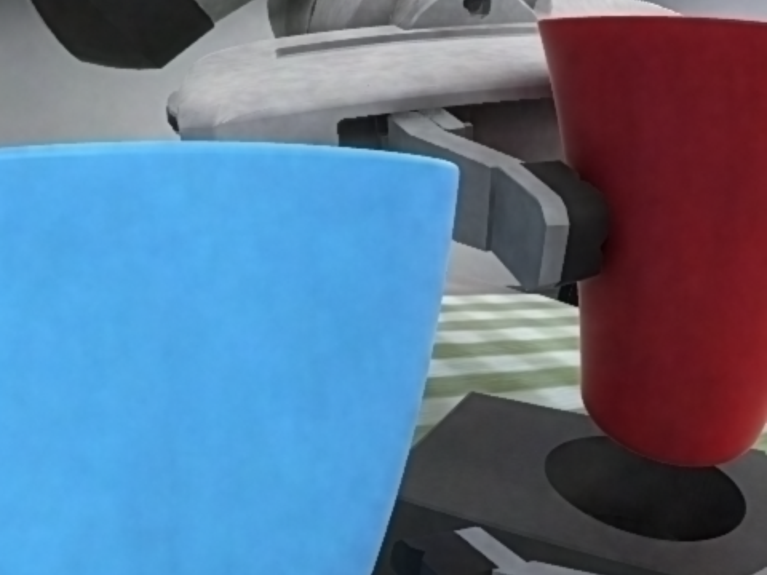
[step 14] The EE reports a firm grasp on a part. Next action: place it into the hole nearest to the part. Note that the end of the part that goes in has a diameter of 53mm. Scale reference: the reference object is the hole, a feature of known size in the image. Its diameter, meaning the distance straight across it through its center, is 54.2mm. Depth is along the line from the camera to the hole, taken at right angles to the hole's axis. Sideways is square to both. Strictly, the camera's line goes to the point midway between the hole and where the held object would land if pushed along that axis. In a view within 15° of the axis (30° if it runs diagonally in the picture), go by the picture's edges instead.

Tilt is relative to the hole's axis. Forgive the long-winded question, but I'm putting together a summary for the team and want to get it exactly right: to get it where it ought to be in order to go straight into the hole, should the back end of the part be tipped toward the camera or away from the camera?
Away

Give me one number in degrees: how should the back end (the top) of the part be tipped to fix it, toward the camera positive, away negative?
-15°

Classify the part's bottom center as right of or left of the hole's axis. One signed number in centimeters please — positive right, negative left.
+0.16

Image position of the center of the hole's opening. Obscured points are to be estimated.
(647, 480)

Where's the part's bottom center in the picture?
(672, 405)

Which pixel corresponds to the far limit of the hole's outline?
(657, 442)

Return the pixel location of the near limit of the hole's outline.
(630, 532)

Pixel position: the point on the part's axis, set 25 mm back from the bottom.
(691, 303)

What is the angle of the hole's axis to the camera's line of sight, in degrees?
67

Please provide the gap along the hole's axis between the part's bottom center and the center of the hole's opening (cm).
1.84

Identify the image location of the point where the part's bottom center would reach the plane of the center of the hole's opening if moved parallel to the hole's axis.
(653, 479)

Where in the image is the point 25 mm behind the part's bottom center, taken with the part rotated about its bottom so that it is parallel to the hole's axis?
(690, 295)
